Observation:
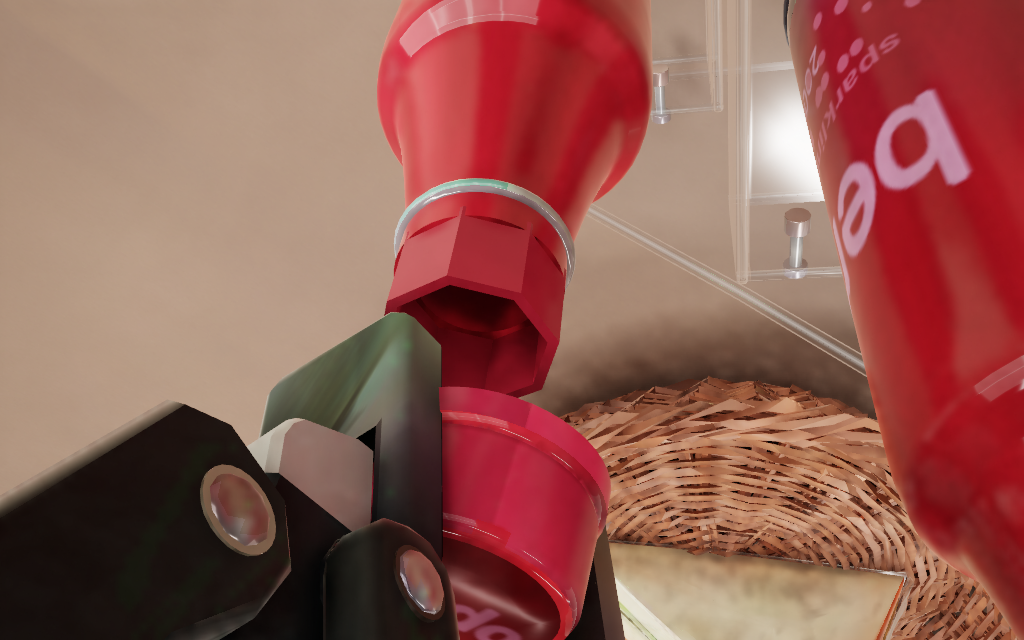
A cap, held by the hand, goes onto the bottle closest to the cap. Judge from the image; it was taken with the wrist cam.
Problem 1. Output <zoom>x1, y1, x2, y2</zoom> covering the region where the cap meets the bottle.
<zoom>270, 80, 830, 640</zoom>
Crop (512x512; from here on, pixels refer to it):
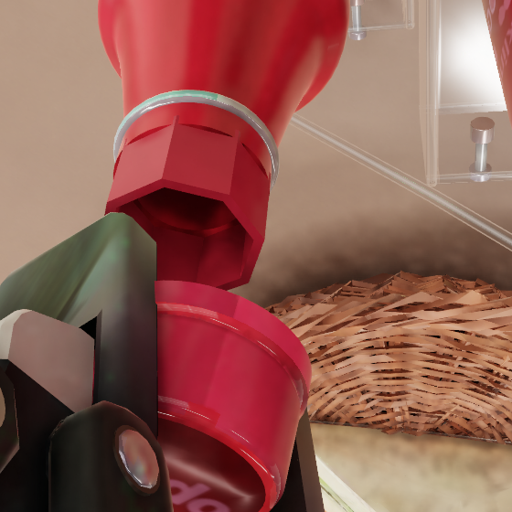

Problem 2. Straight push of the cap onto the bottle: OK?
Not yet. Swing the cap's tail end 8° right and 4° towards the camera, pivoting on its leading end. Shift the cap 5.5 mm left and 3.1 mm towards the camera. Then slide it straight on.

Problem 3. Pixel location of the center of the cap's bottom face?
(201, 355)

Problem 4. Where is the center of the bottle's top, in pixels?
(179, 244)

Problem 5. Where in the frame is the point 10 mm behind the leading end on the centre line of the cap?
(180, 420)

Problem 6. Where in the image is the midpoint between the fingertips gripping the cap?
(162, 332)

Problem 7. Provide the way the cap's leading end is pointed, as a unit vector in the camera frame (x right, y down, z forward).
[0.25, -0.70, 0.68]

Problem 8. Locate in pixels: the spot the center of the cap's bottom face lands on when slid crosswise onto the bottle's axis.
(162, 333)

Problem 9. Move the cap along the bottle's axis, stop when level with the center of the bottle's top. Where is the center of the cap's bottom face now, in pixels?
(215, 265)
